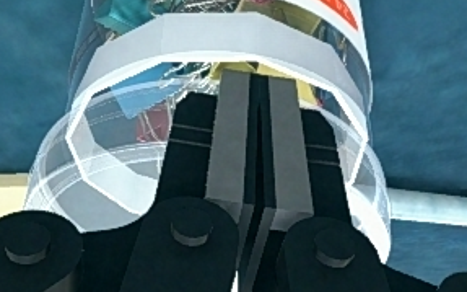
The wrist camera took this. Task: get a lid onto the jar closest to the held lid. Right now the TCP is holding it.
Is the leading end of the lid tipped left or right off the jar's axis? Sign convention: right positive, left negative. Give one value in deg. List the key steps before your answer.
Leading end at (208, 199)
10 mm back along its center line: (205, 228)
If it were straight, that would be at (206, 228)
The difference has a component of 1.1 px left
At about 3.45 px/mm, that's 1.1 / 3.45 = 0.3 mm
Its back end leans asin(0.3 / 10) = 2° that way, so its leading end points right
Final answer: 2

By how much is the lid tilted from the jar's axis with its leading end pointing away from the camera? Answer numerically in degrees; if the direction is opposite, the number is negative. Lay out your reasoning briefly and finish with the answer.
If it were straight, the lid would be seen about 60° from end-on
It's seen about 57° from end-on
Its back end leans 60 - 57 = 3° closer to the camera, so its leading end points farther from the camera
Final answer: 3
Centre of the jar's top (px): (214, 161)
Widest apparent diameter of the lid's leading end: 349 px
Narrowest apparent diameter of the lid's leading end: 195 px
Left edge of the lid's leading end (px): (41, 187)
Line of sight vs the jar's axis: 56 degrees
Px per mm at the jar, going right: 3.2
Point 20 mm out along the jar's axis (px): (212, 217)
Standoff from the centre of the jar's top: 14.5 mm
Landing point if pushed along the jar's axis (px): (209, 159)
